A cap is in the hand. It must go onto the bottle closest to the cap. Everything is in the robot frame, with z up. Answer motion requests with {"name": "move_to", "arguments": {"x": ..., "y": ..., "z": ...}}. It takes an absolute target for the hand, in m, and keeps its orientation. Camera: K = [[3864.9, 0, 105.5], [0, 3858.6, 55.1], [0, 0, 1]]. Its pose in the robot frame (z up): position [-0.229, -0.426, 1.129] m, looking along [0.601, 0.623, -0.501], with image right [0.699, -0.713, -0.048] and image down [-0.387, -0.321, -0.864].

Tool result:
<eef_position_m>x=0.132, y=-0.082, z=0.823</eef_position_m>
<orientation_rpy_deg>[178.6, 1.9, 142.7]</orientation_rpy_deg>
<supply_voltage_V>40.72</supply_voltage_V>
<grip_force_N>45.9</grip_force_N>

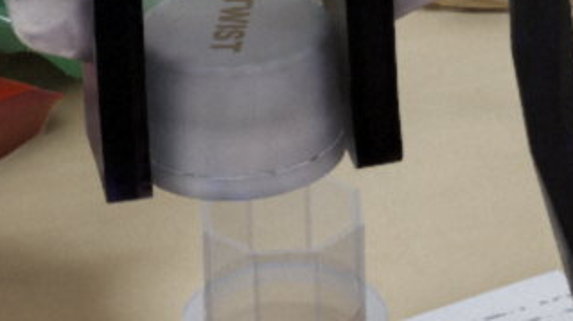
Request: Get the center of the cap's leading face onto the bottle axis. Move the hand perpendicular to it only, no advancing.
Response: {"name": "move_to", "arguments": {"x": 0.139, "y": -0.083, "z": 0.823}}

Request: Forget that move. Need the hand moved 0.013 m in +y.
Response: {"name": "move_to", "arguments": {"x": 0.132, "y": -0.069, "z": 0.823}}

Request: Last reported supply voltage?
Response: 40.72 V
